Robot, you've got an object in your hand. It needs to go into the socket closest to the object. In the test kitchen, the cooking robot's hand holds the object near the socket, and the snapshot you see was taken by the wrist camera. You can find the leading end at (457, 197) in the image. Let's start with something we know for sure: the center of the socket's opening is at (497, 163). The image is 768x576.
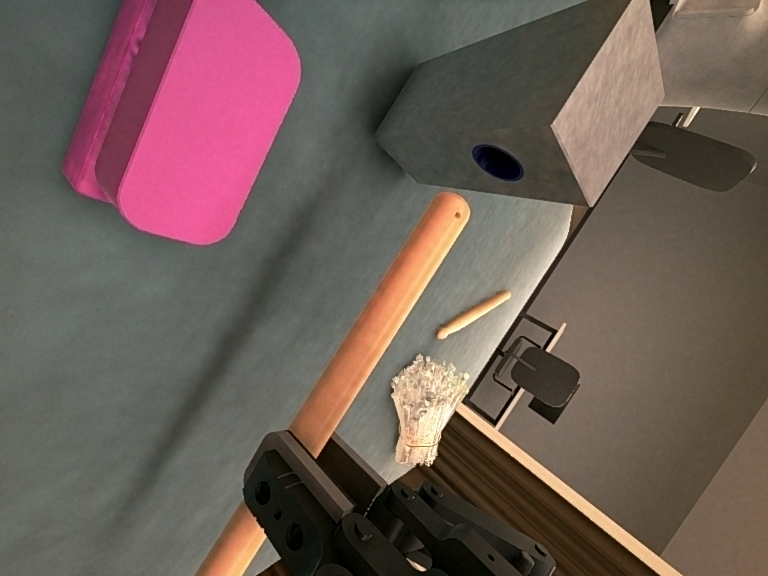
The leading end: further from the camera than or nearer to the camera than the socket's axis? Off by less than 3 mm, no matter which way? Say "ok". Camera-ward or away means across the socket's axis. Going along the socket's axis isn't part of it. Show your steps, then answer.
Leading end at (457, 197), socket at (497, 163)
Gap along the axis ≈ 20.6 mm
Pushed straight in, it lands at (488, 149)
Its miss has a component of 8.1 px nearer to the camera
Scale that way ≈ 1.38 px/mm
Offset = 8.1 / 1.38 = 5.9 mm
Answer: Nearer
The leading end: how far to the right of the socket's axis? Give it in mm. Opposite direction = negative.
-5.5
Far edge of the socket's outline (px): (490, 173)
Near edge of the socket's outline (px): (504, 152)
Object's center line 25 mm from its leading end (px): (421, 255)
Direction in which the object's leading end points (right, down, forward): [0.53, -0.84, -0.02]
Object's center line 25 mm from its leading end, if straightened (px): (421, 255)
